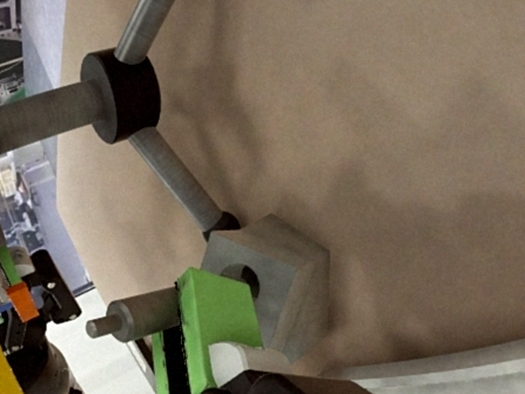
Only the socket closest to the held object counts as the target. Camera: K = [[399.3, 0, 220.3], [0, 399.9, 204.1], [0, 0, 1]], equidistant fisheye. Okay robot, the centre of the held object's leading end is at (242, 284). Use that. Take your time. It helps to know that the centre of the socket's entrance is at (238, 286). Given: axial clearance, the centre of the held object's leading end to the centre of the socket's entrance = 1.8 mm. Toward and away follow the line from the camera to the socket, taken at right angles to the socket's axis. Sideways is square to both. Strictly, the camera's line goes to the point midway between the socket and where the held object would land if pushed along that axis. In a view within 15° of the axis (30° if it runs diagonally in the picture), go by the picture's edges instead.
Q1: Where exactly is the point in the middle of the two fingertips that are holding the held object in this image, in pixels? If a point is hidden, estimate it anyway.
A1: (197, 301)
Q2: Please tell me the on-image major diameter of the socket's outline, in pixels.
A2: 46 px
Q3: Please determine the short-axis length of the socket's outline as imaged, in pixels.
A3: 41 px
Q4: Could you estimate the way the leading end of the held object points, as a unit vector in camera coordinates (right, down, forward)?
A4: [0.60, -0.02, 0.80]
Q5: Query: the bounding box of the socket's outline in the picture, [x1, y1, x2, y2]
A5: [218, 263, 259, 308]
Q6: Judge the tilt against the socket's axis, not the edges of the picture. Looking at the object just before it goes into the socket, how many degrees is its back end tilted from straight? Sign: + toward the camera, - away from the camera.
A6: -9°
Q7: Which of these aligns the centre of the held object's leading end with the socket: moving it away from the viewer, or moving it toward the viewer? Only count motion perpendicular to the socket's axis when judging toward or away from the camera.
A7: away
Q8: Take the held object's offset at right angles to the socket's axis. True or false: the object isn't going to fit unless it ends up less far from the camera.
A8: False
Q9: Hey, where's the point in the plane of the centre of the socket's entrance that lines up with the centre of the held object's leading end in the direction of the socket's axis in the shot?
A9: (244, 284)
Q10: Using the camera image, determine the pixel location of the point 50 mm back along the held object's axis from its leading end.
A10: (143, 315)
